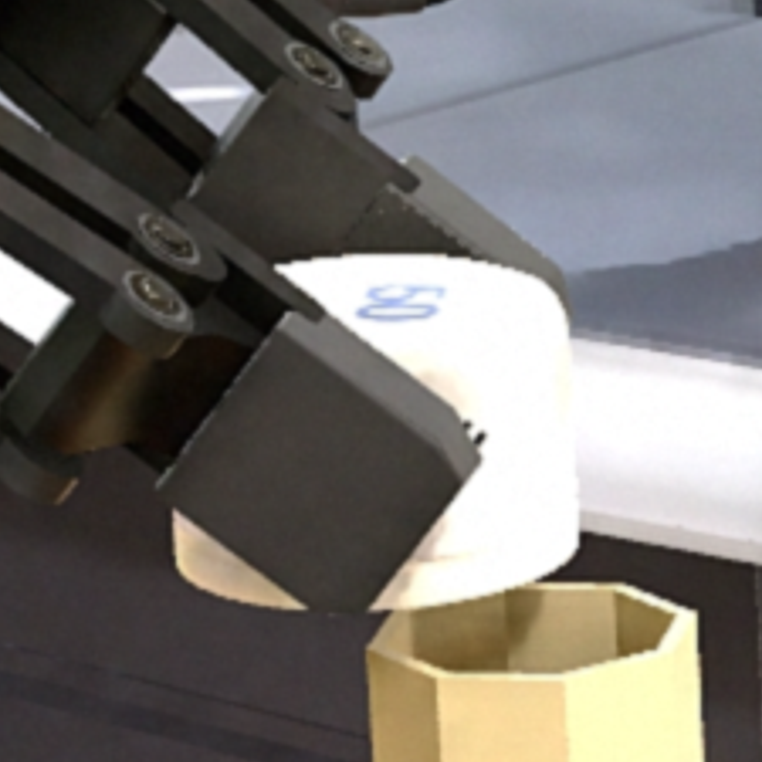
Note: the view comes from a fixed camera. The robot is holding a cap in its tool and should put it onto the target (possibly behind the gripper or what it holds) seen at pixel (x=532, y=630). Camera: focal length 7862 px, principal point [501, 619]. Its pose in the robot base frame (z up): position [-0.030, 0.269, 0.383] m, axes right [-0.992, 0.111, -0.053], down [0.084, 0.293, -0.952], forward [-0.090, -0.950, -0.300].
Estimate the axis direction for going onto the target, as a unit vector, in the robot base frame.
[0.00, 0.00, -1.00]
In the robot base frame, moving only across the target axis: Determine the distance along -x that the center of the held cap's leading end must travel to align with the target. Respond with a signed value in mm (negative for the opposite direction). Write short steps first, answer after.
Move right ≈ 11.9 mm, along [-1.00, 0.09, 0.00]
Move to the far side ≈ -5.9 mm, along [-0.09, -1.00, 0.00]
x: 11.9 × -1.0 + -5.9 × -0.09 = -11.4 mm
Answer: 11.4
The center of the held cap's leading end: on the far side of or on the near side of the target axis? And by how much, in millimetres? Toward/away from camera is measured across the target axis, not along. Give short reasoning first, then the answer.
Leading end at [377, 550], target at [532, 630]
Gap along the axis ≈ 5.6 mm
Pushed straight on, it lands at [381, 617]
Its miss has a component of 22.2 px to the far side
Scale that way ≈ 3.76 px/mm
Offset = 22.2 / 3.76 = 5.9 mm
Answer: 5.9 mm to the far side
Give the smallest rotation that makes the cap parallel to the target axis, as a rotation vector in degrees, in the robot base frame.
[1, 0, 0]
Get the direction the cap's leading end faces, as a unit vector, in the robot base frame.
[0.00, -0.02, -1.00]
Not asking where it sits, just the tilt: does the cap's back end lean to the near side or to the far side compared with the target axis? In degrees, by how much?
1° to the near side
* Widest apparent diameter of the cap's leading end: 404 px
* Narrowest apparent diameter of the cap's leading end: 123 px
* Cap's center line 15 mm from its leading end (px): [367, 371]
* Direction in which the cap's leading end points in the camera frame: [0.05, 0.95, 0.31]
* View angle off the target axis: 72°
